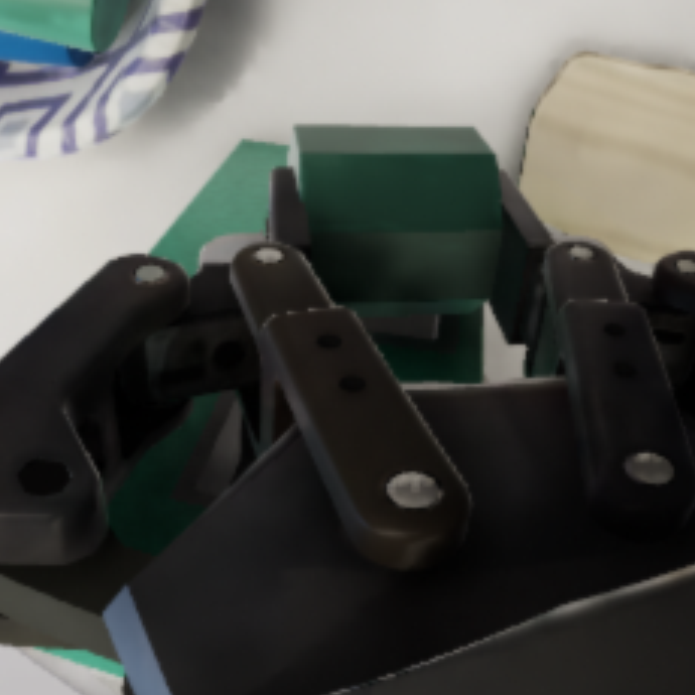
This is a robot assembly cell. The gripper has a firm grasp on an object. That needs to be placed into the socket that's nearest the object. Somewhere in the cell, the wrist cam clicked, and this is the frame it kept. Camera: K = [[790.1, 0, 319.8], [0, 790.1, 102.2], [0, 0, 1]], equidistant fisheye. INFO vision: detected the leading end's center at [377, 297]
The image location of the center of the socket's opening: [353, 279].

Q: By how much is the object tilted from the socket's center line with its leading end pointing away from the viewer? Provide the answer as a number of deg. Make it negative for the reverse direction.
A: 1
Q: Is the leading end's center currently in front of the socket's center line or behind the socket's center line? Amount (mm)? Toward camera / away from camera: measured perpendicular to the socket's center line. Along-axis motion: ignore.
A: 8.6 mm in front
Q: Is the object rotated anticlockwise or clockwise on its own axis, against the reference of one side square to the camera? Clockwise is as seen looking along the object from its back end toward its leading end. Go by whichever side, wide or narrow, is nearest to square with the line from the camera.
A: anticlockwise
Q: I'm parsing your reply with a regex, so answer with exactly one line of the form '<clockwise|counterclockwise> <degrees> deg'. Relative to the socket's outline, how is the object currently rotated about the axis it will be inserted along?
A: counterclockwise 17 deg
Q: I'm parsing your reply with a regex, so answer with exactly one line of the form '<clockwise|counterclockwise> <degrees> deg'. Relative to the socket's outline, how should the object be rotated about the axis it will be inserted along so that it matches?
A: clockwise 17 deg
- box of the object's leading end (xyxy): [286, 273, 474, 322]
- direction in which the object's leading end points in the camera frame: [-0.05, 0.95, 0.32]
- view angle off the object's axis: 58°
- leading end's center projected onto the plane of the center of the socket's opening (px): [377, 301]
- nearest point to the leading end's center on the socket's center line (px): [353, 275]
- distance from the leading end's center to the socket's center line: 10.5 mm
